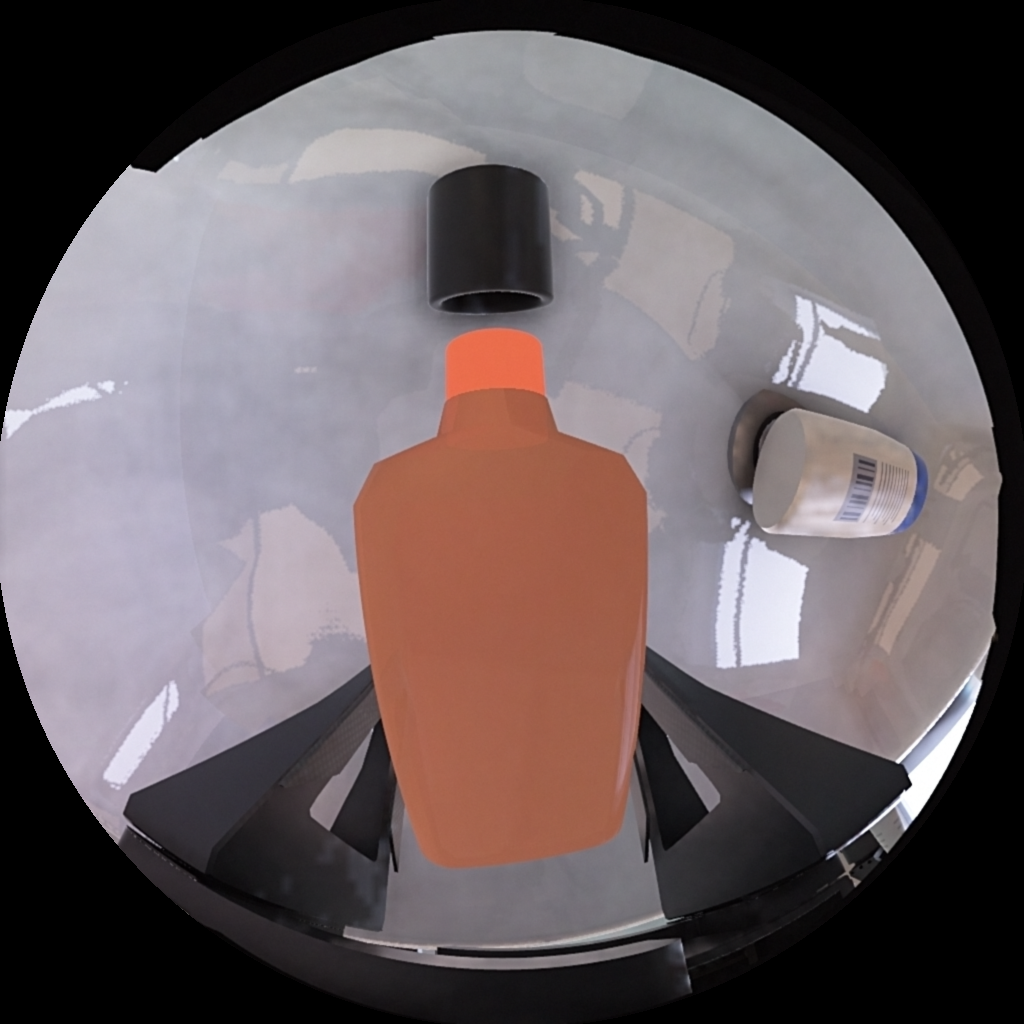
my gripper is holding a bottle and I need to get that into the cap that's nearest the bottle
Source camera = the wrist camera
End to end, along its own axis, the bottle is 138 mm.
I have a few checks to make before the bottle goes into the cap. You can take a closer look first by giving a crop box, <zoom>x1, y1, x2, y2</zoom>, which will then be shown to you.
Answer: <zoom>180, 120, 750, 690</zoom>
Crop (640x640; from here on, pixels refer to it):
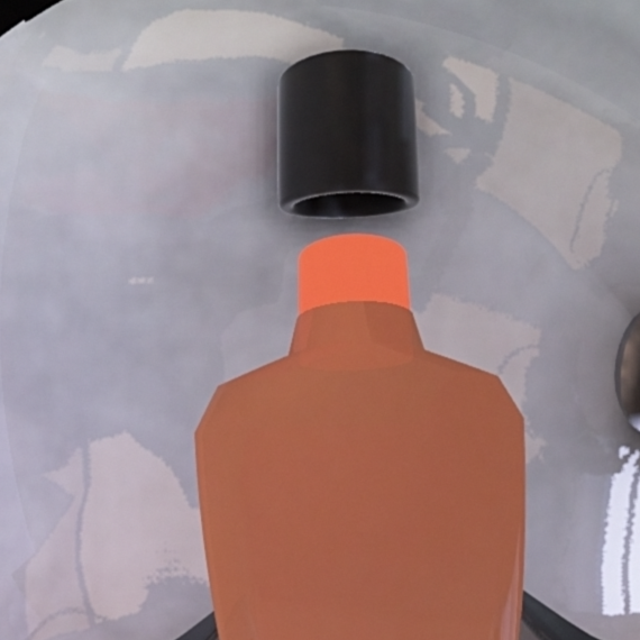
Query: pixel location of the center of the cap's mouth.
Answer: (349, 206)
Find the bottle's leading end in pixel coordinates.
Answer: (352, 258)
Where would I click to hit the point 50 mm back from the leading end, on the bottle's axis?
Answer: (363, 494)
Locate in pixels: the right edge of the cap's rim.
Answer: (405, 205)
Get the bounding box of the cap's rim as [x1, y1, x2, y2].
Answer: [293, 193, 405, 216]
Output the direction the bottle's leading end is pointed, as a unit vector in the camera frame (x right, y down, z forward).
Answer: [-0.05, -1.00, -0.02]
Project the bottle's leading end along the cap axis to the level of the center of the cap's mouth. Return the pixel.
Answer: (350, 204)
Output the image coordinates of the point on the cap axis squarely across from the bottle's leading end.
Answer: (351, 259)
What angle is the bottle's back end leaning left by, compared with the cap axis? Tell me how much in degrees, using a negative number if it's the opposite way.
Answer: 0
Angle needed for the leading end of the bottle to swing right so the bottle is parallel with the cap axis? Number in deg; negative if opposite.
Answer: 0
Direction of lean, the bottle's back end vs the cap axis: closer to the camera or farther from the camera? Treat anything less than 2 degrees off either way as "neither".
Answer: closer
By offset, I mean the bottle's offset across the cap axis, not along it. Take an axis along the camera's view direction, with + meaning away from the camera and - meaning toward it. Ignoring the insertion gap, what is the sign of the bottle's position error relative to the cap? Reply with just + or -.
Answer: -
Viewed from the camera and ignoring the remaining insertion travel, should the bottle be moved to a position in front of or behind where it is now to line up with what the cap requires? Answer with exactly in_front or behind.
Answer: behind
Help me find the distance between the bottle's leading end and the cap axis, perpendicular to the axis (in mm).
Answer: 2.2 mm
